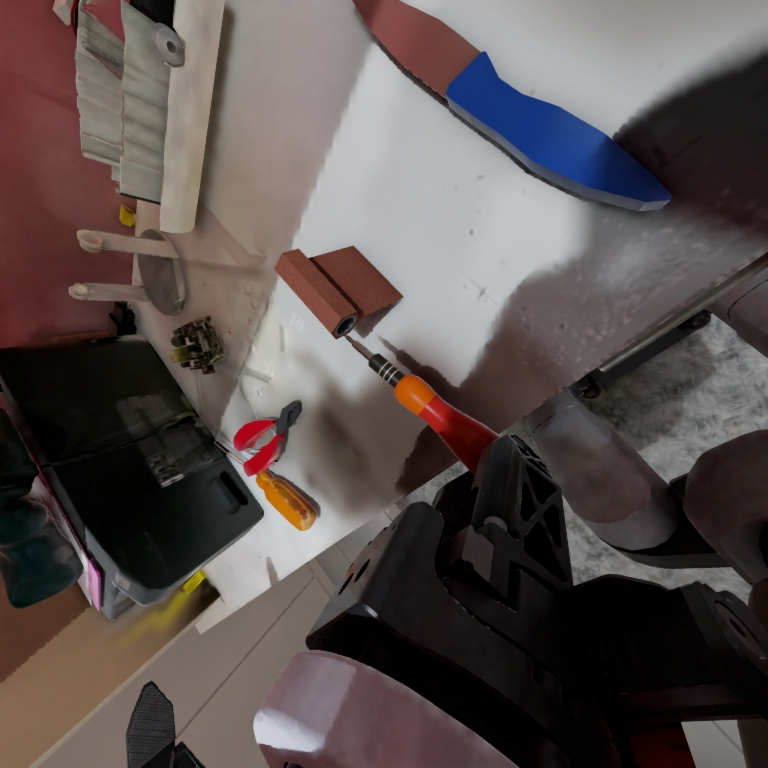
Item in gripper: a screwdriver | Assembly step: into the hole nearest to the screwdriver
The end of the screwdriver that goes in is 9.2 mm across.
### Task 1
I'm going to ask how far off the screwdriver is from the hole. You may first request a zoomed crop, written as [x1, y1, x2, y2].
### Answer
[300, 280, 400, 380]
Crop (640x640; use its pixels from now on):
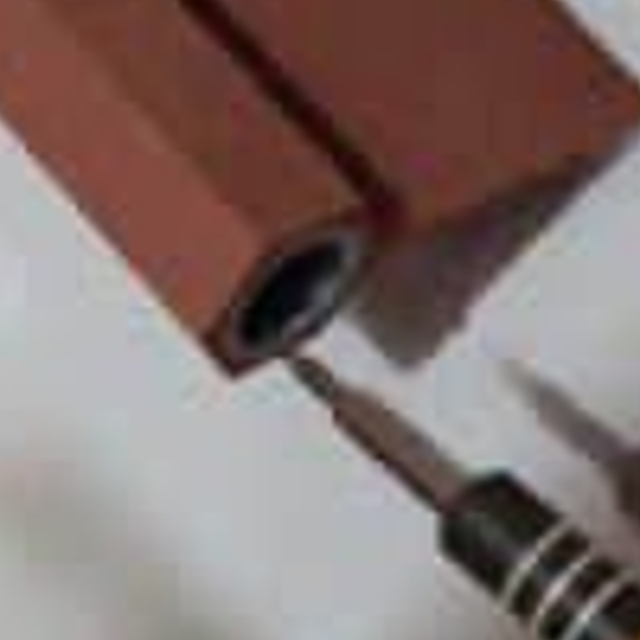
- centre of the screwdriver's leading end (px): [280, 347]
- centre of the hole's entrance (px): [294, 294]
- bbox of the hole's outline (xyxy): [237, 239, 350, 346]
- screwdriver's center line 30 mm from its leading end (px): [536, 563]
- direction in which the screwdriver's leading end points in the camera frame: [-0.74, -0.64, 0.21]
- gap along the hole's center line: 7 mm
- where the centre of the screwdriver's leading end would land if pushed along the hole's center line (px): [229, 289]
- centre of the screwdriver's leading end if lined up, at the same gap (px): [343, 348]

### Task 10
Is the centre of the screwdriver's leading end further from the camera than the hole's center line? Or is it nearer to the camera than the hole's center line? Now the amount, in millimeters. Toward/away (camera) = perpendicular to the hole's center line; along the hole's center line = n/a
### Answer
nearer, 10 mm

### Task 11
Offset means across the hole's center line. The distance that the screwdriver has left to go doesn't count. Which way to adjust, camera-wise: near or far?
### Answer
Far.

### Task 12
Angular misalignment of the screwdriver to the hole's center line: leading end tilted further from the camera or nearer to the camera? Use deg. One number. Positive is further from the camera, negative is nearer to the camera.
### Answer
+2

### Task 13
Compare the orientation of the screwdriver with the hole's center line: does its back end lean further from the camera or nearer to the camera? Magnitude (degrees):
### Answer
nearer, 2°

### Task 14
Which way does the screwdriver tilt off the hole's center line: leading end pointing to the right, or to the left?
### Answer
left

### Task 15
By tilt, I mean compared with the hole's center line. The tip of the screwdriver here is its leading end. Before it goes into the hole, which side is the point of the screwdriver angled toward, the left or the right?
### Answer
It's angled toward the left.
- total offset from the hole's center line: 11 mm
